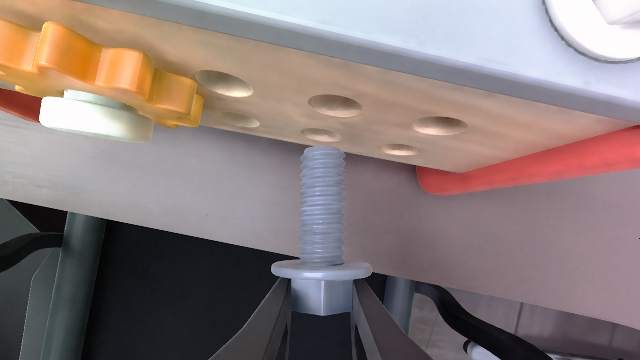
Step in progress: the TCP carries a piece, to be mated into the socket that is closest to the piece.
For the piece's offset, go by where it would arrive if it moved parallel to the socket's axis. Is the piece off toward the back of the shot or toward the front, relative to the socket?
Toward the back
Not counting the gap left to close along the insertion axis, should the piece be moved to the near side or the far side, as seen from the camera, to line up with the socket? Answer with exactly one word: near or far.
near
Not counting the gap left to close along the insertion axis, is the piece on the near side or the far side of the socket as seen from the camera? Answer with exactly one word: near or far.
far
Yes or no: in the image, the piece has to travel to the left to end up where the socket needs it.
No
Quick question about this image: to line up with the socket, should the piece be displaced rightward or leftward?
It should be displaced rightward.
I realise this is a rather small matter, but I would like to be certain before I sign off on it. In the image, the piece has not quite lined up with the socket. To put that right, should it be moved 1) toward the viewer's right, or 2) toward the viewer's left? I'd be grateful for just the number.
1
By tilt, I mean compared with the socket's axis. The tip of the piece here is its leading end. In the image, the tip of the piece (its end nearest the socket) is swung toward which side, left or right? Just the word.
left
